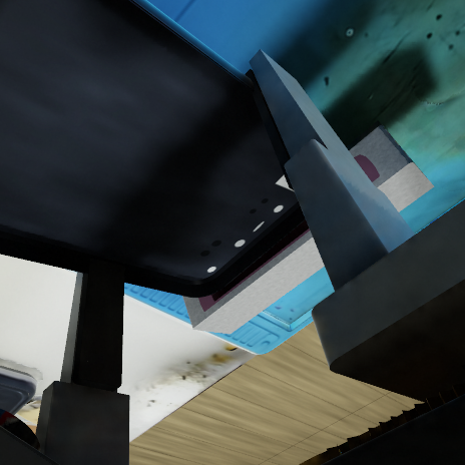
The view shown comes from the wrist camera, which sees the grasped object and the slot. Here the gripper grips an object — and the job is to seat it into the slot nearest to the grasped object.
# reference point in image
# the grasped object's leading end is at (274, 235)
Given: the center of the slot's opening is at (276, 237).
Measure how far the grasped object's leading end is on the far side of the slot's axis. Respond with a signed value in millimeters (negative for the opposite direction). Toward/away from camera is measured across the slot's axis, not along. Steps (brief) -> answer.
Leading end at (274, 235), slot at (276, 237)
Gap along the axis ≈ 18.9 mm
Pushed straight in, it lands at (301, 247)
Its miss has a component of 26.8 px toward the camera
Scale that way ≈ 2.11 px/mm
Offset = 26.8 / 2.11 = 12.7 mm
=> -12.7

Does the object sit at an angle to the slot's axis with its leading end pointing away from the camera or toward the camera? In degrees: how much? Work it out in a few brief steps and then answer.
If it were straight, the object would be seen about 37° from end-on
It's seen about 42° from end-on
Its back end leans 42 - 37 = 5° away from the camera, so its leading end points toward the camera
=> toward, 5°
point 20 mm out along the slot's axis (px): (247, 225)
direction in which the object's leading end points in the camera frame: [0.69, 0.30, 0.66]
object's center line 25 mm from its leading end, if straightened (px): (229, 216)
